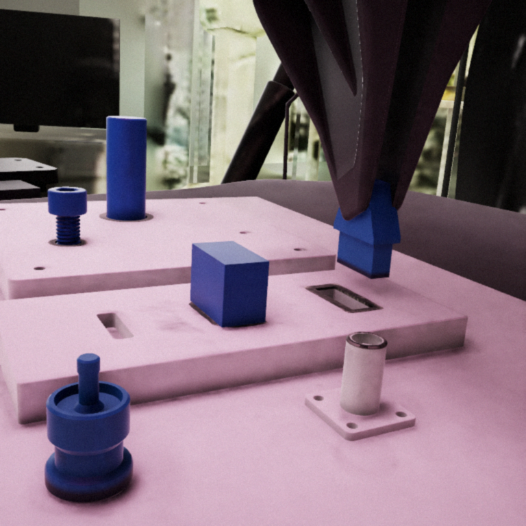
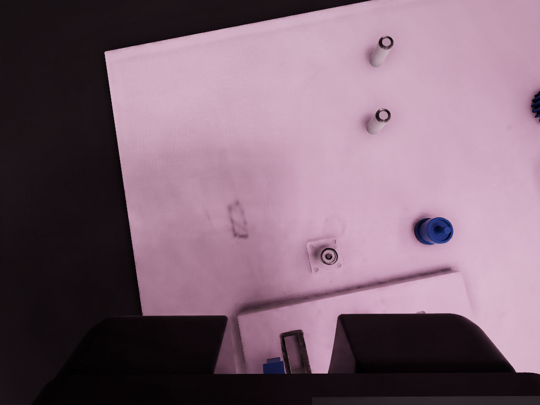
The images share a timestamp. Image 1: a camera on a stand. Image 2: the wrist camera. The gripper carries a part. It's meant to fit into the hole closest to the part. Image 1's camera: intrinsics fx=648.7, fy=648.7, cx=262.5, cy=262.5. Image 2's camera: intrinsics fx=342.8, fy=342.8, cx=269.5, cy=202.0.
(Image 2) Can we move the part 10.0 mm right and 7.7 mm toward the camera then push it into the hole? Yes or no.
No. Twist the part 2° counterclockwise, as seen from its tail end. Then make that move, and slide it straight in.
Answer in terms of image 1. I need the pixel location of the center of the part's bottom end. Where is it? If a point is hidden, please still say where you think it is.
[362, 269]
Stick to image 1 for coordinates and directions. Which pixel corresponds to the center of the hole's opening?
[343, 297]
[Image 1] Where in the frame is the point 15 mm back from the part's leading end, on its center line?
[366, 220]
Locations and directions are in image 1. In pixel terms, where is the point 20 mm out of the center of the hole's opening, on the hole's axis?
[349, 228]
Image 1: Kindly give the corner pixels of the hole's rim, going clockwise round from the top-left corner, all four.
[314, 288], [334, 286], [374, 307], [352, 309]
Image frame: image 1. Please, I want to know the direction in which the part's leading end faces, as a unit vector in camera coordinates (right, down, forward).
[-0.05, 0.96, 0.27]
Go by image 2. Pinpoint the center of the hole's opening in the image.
[295, 355]
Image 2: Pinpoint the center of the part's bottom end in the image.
[276, 378]
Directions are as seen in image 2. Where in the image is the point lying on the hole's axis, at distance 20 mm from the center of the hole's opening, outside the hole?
[297, 370]
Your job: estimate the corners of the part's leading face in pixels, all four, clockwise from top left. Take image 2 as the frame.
[266, 359], [280, 356], [286, 397], [272, 399]
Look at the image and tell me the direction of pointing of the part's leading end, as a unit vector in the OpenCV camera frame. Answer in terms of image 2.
[0.00, 0.13, 0.99]
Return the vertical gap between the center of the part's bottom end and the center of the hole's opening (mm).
5.6 mm
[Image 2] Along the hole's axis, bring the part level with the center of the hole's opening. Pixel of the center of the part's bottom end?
[276, 373]
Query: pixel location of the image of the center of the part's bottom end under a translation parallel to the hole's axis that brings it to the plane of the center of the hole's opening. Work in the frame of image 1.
[360, 287]
